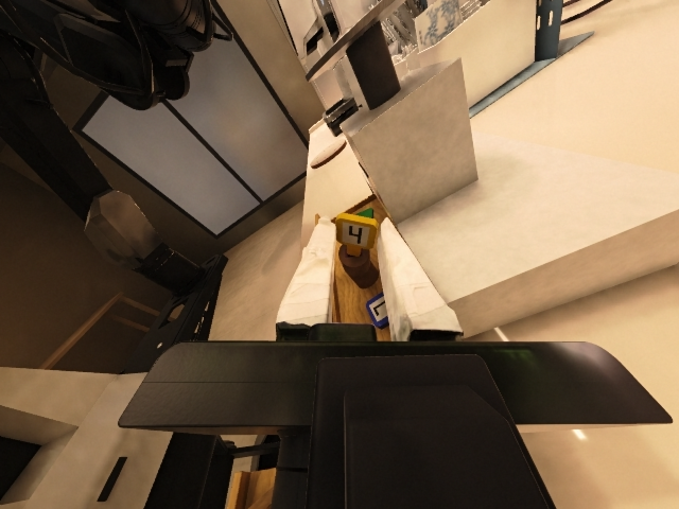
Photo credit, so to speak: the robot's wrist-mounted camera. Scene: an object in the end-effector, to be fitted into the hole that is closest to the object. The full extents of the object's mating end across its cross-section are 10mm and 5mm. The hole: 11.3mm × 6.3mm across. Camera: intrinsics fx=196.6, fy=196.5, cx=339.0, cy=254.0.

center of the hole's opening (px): (353, 252)
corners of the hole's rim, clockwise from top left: (346, 249), (360, 248), (361, 255), (346, 257)
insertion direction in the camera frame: [0.15, 0.38, 0.91]
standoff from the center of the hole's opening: 2 mm
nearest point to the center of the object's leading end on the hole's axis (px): (353, 251)
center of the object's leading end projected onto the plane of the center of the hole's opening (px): (353, 255)
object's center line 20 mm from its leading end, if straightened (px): (350, 242)
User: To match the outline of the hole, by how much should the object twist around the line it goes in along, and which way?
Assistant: Anticlockwise, 17°.
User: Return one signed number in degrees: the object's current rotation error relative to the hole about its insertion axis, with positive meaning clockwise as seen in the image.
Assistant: 17
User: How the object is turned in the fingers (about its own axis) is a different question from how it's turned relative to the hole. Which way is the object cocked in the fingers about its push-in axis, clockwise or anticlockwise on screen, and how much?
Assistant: clockwise, 16°
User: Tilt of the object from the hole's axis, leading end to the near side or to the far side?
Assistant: near side
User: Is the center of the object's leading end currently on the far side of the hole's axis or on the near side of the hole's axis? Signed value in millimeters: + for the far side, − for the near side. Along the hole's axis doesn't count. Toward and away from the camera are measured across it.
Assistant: -2
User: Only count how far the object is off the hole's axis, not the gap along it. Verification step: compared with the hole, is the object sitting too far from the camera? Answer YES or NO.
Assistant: NO
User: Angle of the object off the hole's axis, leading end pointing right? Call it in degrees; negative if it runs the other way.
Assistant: -10
